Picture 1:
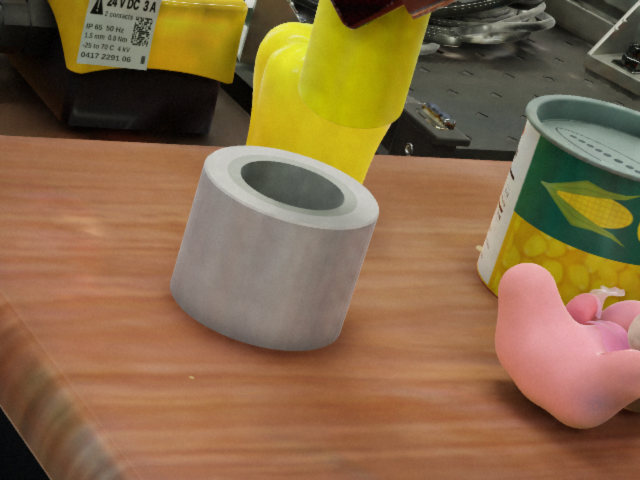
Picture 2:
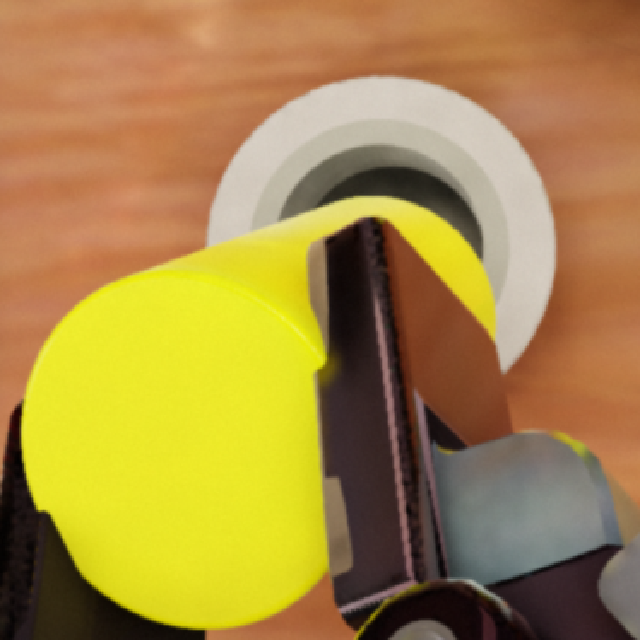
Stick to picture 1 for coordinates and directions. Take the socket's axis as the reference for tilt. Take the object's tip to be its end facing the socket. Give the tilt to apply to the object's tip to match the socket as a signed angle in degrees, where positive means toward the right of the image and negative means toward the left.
-2.2°

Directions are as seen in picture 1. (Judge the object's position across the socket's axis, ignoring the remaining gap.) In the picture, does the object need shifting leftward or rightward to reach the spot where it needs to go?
It needs shifting leftward.

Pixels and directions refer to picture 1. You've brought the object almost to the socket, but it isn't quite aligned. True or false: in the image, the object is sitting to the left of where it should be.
False

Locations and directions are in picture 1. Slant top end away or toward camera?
away

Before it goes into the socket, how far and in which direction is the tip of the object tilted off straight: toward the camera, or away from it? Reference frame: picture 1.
15.4° away from the camera

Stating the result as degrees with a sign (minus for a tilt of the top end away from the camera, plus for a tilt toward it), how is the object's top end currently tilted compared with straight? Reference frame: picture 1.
+15.4°

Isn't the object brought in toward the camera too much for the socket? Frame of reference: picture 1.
Yes
